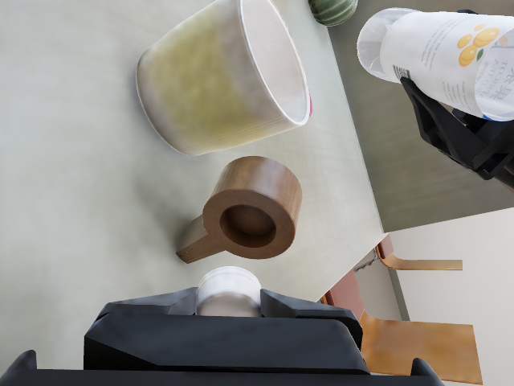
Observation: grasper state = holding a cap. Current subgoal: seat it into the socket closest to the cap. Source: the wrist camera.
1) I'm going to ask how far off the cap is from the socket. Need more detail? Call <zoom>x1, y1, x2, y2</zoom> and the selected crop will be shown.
<zoom>140, 166, 360, 386</zoom>
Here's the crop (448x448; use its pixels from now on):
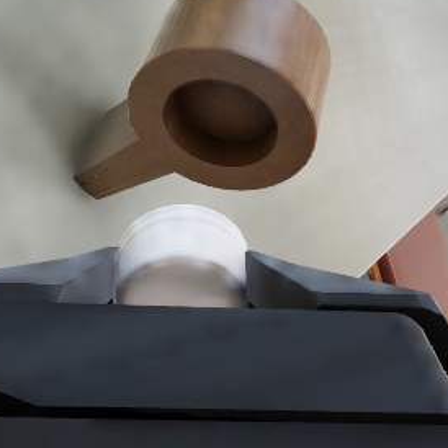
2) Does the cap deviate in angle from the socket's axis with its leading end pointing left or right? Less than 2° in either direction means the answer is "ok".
left
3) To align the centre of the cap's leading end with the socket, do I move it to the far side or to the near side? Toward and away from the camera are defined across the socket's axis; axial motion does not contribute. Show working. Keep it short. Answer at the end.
Leading end at x=183, y=256, socket at x=219, y=124
Gap along the axis ≈ 36.9 mm
Pushed straight in, it lands at x=218, y=149
Its miss has a component of 23.4 px to the far side
Scale that way ≈ 2.52 px/mm
Offset = 23.4 / 2.52 = 9.3 mm
So: near side
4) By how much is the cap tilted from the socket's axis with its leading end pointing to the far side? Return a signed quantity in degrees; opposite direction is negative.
17
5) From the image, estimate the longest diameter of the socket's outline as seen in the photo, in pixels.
119 px
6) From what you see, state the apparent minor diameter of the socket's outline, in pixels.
83 px
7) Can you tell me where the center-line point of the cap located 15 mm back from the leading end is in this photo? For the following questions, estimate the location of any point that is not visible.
x=181, y=300
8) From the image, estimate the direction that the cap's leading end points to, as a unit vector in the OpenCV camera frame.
[-0.05, -0.43, 0.90]
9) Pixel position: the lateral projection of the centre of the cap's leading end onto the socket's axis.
x=183, y=232
